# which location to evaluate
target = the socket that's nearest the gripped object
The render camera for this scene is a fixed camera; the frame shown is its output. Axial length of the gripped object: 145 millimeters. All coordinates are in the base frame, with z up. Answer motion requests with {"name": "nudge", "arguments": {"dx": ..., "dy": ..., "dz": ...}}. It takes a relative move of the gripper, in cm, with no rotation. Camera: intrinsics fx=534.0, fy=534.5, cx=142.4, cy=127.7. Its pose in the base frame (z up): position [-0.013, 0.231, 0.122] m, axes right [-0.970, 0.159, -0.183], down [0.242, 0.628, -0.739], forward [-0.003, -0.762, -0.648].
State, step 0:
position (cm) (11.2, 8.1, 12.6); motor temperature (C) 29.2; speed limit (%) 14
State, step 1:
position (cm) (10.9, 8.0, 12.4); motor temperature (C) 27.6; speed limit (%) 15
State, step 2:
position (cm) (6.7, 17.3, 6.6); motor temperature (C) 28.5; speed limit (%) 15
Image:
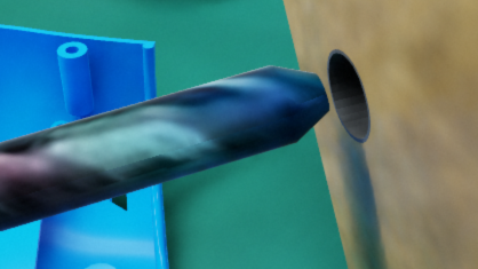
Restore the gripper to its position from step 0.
{"name": "nudge", "arguments": {"dx": 4.5, "dy": -9.2, "dz": 6.0}}
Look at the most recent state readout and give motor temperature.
28.5 C
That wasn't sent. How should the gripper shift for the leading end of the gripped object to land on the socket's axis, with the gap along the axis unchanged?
{"name": "nudge", "arguments": {"dx": 0.0, "dy": 0.1, "dz": -0.1}}
